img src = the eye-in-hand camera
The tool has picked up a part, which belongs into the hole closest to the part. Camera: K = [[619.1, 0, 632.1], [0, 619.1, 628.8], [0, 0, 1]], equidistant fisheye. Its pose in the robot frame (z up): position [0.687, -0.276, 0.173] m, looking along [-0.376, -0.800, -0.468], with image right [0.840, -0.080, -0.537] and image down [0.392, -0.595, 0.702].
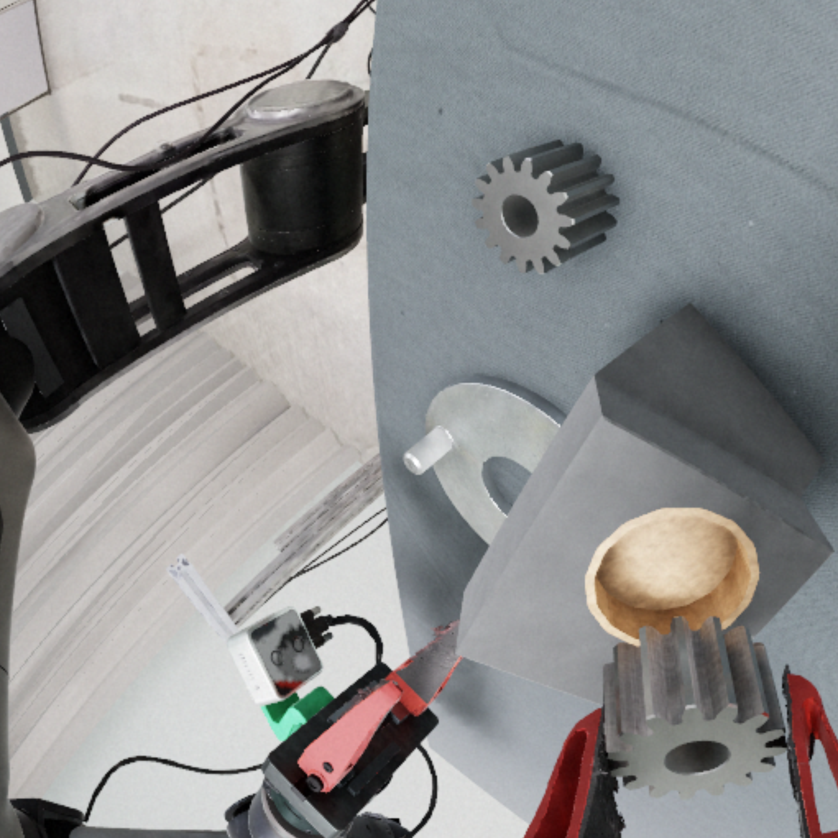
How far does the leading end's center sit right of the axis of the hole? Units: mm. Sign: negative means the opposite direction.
-2.8
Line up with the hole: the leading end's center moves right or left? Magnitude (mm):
2.8 mm right
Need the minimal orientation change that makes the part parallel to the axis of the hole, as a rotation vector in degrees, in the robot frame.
[-5, 4, 3]
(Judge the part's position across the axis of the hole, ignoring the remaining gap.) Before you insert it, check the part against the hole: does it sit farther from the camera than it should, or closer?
Farther
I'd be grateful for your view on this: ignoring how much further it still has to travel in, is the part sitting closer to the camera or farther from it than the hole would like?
farther
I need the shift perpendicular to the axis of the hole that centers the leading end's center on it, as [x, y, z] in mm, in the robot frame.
[0.4, 7.5, -2.3]
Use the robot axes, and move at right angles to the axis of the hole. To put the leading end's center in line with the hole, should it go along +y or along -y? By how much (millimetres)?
7.5 mm +y
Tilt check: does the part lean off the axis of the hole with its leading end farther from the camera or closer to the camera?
closer
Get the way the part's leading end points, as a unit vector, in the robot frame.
[-0.59, -0.10, -0.80]
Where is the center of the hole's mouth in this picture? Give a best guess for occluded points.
[673, 583]
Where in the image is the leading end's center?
[685, 671]
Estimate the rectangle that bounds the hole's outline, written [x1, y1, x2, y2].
[593, 516, 750, 642]
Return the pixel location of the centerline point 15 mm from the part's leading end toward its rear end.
[692, 720]
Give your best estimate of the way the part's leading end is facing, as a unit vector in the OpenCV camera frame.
[-0.05, -0.74, 0.67]
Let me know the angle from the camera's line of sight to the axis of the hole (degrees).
39
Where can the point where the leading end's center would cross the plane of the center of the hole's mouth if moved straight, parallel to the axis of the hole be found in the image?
[669, 605]
